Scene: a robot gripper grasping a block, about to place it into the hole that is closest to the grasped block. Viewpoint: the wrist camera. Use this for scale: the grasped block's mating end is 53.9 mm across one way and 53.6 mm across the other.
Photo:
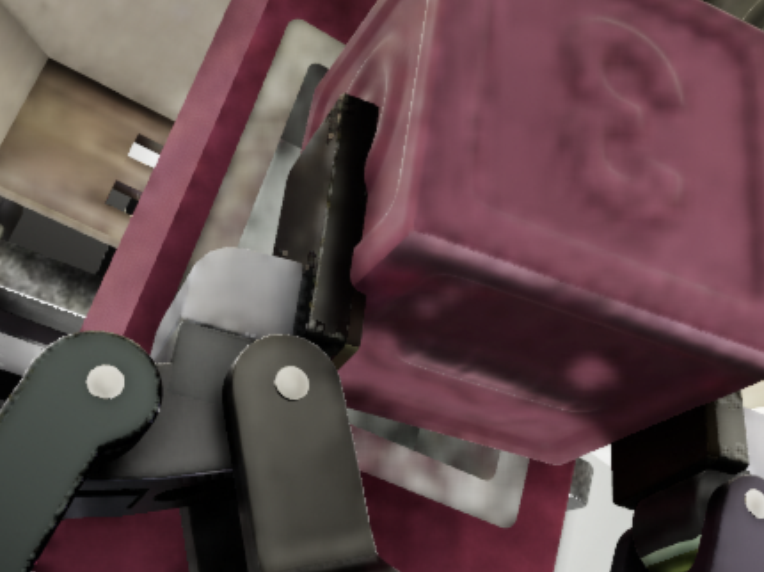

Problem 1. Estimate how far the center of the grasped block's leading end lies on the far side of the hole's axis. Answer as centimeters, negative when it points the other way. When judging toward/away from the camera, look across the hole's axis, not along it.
0.05
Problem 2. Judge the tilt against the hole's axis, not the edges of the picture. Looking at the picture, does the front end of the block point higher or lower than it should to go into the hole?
lower
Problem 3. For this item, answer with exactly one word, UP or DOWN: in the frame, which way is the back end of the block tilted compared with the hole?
UP
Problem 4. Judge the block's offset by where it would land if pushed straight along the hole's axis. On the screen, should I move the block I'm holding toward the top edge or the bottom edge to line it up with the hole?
top
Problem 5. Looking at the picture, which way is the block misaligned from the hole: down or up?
Down
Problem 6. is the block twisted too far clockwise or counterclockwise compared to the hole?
counterclockwise
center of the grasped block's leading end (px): [430, 273]
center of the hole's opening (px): [400, 268]
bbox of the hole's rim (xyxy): [193, 59, 559, 484]
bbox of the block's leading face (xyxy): [245, 89, 571, 469]
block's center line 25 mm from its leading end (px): [506, 212]
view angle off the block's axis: 35°
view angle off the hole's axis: 32°
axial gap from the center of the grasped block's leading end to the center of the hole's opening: 0.70 cm
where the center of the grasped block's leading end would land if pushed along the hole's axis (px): [409, 282]
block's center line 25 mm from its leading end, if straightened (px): [517, 237]
